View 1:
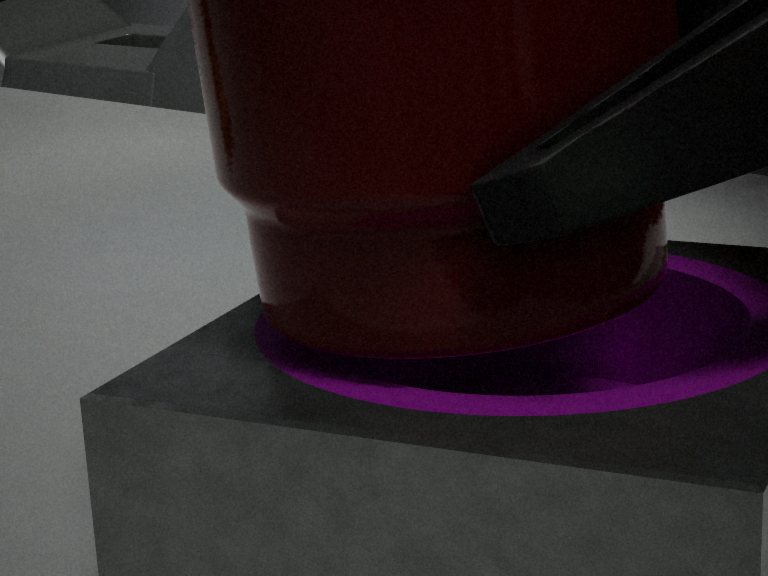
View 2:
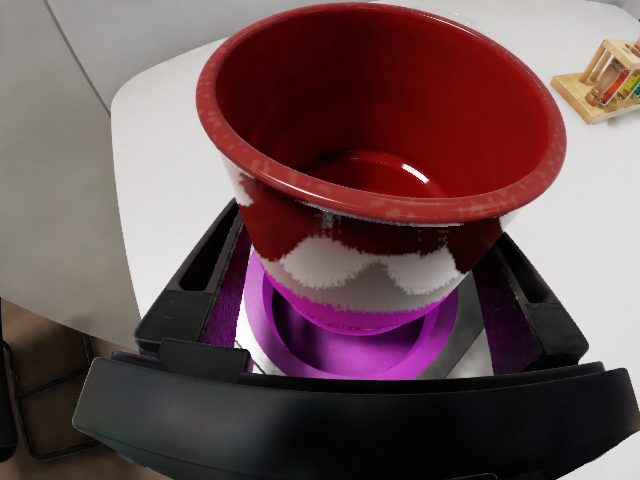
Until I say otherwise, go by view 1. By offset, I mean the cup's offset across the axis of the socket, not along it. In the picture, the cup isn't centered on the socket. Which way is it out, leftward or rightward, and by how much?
Leftward, 10.1 mm
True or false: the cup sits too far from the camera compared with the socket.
False
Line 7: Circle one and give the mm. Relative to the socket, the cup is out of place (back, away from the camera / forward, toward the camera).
Forward, toward the camera, 2.8 mm
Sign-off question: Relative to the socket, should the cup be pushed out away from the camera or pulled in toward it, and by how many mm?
Out away from the camera, 2.8 mm
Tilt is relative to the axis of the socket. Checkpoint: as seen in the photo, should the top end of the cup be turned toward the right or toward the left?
right
